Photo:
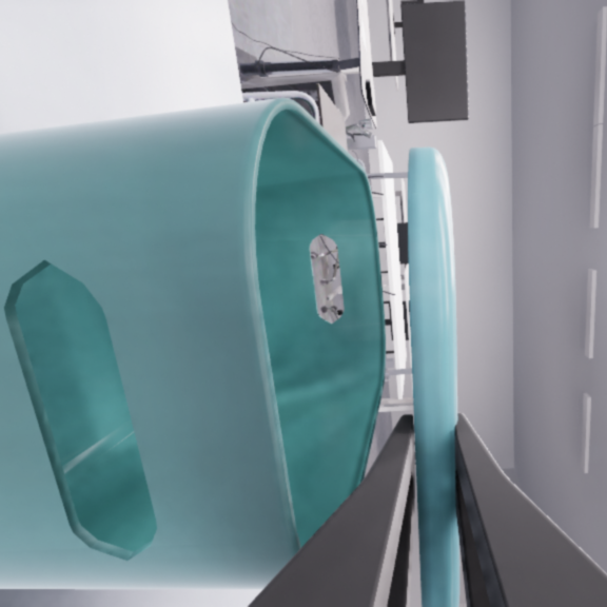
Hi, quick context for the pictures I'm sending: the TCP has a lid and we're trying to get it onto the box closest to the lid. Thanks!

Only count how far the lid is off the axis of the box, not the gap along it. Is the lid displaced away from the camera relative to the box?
Yes
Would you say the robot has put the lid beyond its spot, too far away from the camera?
Yes
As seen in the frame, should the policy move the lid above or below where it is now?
Above
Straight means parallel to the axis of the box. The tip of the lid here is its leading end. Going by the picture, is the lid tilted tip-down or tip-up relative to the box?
tip-up
